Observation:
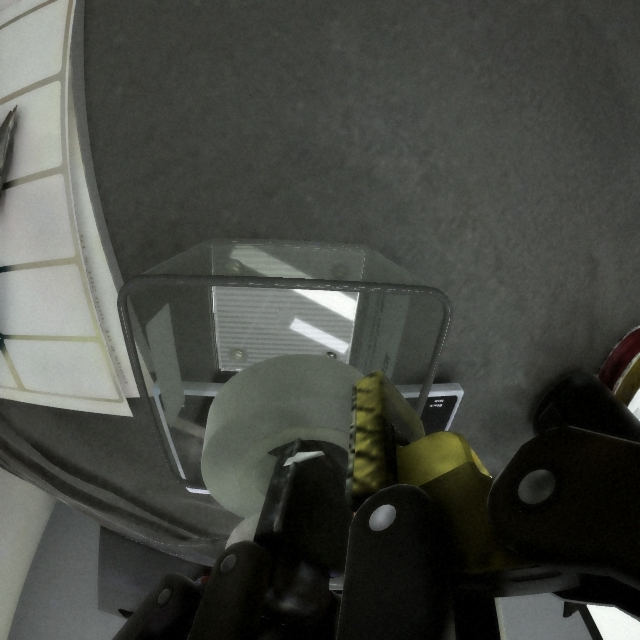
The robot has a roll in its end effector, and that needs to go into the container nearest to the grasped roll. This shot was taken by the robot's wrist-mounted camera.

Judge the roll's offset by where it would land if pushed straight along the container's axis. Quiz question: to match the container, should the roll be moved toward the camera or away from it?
Away from it

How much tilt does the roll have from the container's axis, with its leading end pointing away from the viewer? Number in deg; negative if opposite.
5

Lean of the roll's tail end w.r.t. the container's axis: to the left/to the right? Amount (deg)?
Right, 5°

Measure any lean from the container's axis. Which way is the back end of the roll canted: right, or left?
It's canted right.

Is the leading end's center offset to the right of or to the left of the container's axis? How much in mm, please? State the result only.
Right, 5 mm

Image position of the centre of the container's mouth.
[281, 419]

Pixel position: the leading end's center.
[296, 429]

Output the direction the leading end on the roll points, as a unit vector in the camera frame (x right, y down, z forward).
[-0.17, -0.40, 0.90]

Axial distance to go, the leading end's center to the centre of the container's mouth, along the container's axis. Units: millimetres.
9 mm

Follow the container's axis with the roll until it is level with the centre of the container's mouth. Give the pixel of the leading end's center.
[295, 408]
